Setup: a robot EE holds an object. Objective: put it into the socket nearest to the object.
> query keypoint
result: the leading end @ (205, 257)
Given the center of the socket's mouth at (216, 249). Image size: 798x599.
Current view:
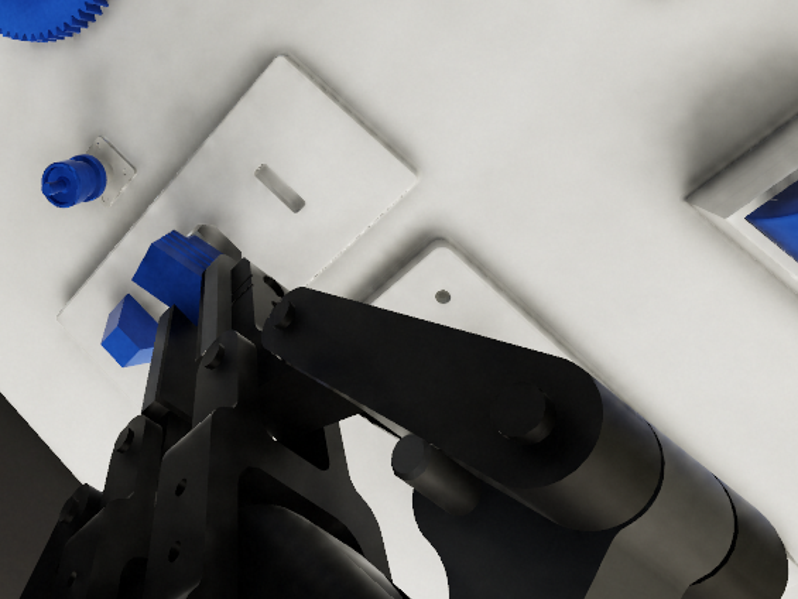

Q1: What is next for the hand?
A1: Shift the object 2.4 mm to the right and 1.8 mm toward the top of the picture. Then push it straight in.
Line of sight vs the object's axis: 25°
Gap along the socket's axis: 2.9 mm
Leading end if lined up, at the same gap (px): (213, 252)
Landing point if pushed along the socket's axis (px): (209, 254)
